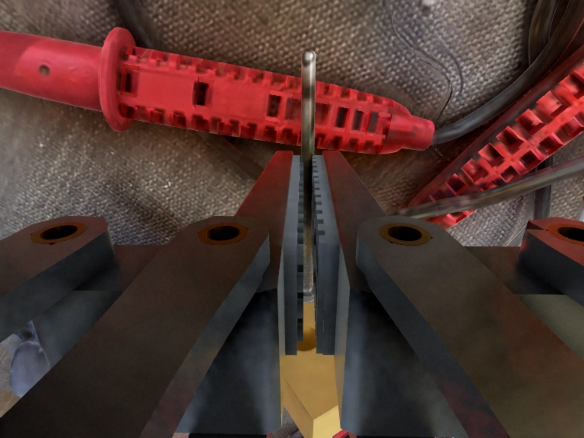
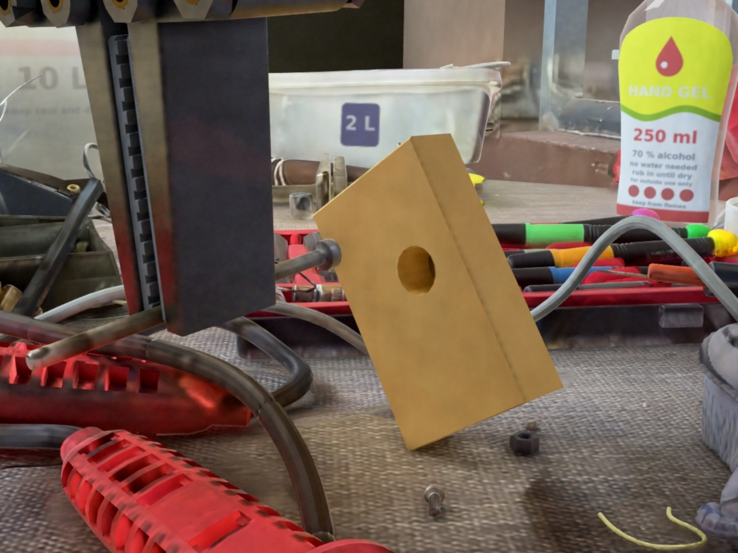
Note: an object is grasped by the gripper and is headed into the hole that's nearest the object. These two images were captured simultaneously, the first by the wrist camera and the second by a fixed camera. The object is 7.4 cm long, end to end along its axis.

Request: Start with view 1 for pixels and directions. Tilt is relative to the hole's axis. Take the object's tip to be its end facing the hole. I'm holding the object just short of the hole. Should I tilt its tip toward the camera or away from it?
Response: Away from the camera.

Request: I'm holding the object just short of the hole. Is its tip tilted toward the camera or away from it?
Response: Toward the camera.

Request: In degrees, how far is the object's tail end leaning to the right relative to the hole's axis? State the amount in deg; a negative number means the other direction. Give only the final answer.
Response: -1.3

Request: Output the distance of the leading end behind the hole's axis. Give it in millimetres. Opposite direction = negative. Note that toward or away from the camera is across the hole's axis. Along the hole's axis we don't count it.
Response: -8.4

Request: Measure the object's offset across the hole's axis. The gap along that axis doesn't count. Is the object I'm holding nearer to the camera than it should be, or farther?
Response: It's nearer than it should be.

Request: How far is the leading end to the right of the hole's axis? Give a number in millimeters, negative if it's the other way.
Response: 0.5
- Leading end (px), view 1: (306,299)
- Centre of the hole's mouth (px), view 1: (303,338)
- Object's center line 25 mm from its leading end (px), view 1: (307,229)
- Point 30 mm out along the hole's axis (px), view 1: (305,276)
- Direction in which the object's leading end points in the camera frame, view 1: [0.01, 0.93, 0.38]
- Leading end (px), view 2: (333,251)
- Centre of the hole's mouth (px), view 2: (415,270)
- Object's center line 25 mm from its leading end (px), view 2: (247,282)
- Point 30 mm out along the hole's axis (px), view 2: (325,290)
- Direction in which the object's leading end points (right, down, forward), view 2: [0.70, -0.28, 0.66]
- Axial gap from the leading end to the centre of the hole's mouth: 27.1 mm
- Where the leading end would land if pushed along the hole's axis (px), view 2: (415,236)
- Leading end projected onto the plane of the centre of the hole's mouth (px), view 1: (304,356)
